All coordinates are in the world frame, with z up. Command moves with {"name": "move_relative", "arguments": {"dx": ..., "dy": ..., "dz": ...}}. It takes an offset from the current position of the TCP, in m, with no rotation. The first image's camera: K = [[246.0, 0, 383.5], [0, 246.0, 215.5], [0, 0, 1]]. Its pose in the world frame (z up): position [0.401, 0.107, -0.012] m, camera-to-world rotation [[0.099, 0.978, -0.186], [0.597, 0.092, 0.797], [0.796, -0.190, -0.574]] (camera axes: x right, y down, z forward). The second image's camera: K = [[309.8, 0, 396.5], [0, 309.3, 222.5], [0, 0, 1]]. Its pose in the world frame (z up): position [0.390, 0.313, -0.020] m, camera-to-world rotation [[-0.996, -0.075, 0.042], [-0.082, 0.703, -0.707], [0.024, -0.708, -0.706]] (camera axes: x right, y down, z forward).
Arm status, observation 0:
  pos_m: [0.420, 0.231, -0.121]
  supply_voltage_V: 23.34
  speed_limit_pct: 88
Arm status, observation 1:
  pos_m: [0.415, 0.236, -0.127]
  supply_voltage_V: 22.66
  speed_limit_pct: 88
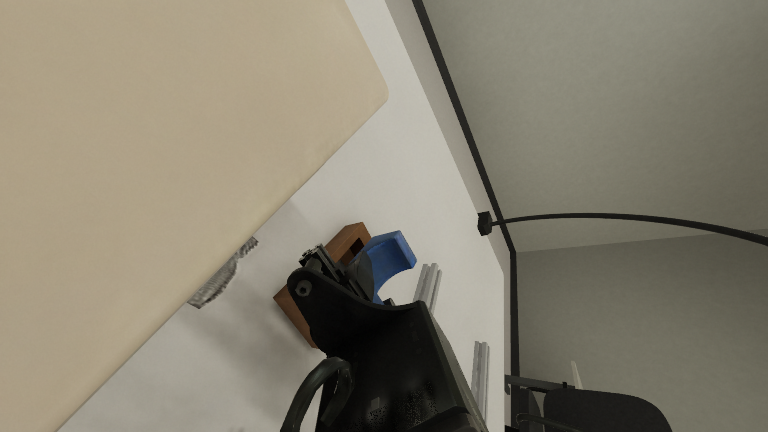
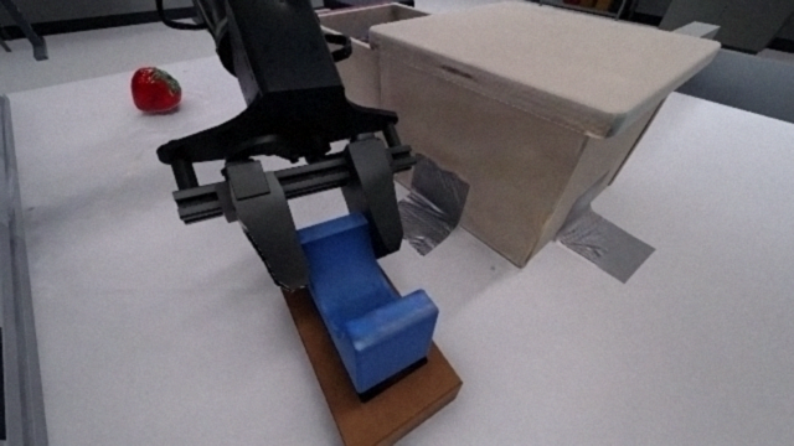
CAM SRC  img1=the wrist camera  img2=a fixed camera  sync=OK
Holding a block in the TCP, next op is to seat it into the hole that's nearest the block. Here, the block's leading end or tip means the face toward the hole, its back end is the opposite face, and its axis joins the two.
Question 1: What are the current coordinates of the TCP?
[0.415, 0.236, -0.127]
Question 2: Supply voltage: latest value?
22.66 V
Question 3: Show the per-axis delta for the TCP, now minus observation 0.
[-0.005, 0.005, -0.006]
